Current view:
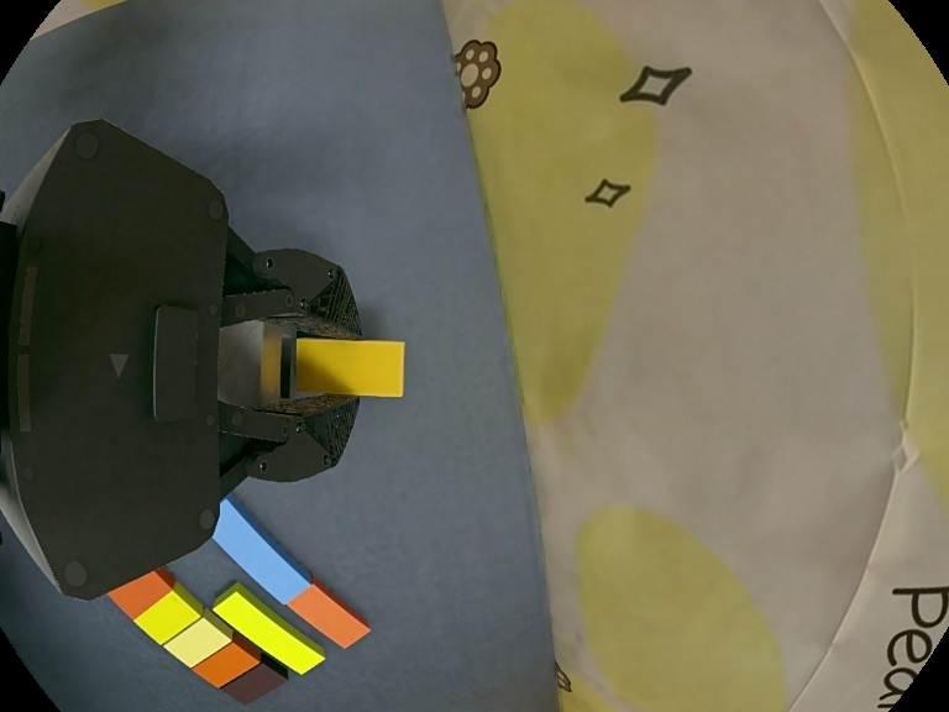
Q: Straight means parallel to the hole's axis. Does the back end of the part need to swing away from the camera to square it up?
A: Yes

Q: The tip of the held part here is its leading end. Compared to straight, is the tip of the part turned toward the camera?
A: No

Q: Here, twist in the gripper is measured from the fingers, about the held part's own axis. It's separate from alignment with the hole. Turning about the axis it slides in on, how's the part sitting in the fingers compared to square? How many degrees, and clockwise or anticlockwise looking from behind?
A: 5 degrees anticlockwise

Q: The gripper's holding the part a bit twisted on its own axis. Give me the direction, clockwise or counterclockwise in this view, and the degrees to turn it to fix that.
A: Clockwise, 5°

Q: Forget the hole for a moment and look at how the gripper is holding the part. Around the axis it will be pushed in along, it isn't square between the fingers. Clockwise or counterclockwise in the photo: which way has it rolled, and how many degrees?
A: counterclockwise, 5 degrees

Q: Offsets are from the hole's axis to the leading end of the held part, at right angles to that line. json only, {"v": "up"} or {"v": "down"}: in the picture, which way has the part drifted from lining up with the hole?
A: {"v": "up"}

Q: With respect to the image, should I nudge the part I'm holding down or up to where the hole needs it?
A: down

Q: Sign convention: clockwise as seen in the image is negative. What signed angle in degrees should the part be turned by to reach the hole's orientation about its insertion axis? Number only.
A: -5
